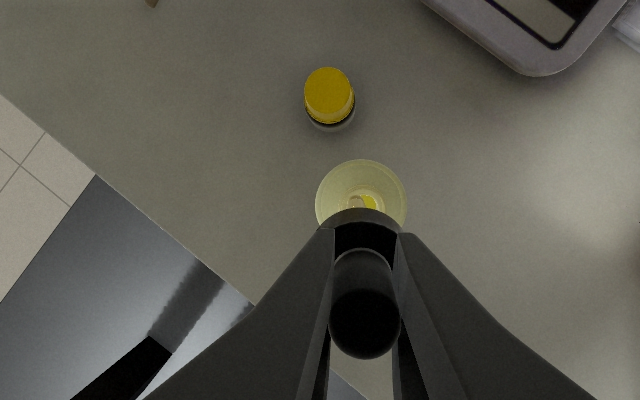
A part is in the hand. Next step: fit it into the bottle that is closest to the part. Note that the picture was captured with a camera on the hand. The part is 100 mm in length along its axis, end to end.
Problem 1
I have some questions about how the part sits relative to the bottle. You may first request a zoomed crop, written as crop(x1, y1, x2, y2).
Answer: crop(310, 160, 410, 260)
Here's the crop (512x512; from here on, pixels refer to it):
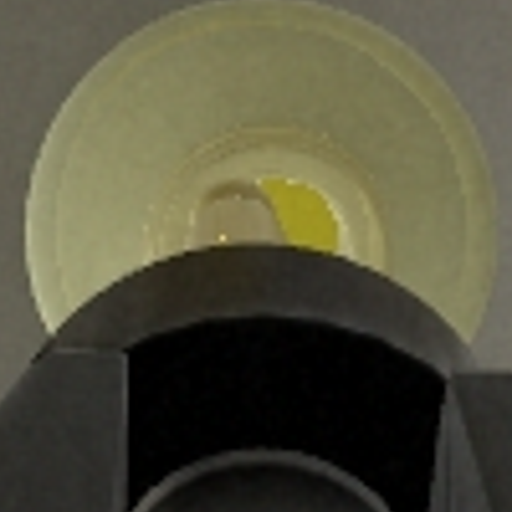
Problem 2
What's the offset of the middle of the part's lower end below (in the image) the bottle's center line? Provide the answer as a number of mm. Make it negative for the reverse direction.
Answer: -3.8
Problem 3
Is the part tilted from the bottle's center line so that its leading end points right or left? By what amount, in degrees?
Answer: 0 deg
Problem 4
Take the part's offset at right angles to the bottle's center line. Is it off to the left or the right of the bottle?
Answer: left
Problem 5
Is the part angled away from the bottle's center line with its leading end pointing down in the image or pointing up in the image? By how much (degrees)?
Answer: up, 9 deg
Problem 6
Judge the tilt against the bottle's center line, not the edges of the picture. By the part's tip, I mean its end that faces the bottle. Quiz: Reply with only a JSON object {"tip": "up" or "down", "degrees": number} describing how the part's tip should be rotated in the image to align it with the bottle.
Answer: {"tip": "down", "degrees": 9}
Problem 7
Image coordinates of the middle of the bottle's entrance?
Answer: (274, 257)
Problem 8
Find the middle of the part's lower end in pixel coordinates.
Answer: (233, 212)
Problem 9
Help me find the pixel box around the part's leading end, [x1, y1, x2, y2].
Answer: [193, 173, 273, 251]
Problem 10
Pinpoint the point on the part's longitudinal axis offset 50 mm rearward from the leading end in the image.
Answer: (248, 420)
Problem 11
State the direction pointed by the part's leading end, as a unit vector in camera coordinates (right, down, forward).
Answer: [0.06, -0.20, 0.98]
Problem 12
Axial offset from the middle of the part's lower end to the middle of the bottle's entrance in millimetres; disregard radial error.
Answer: Unclear from nearly end-on: roughly 0 to 16 mm. A side view would help.
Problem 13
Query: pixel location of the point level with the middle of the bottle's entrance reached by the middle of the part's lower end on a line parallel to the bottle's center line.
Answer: (231, 205)
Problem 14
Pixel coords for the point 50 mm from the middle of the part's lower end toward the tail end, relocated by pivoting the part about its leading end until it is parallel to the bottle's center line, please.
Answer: (254, 268)
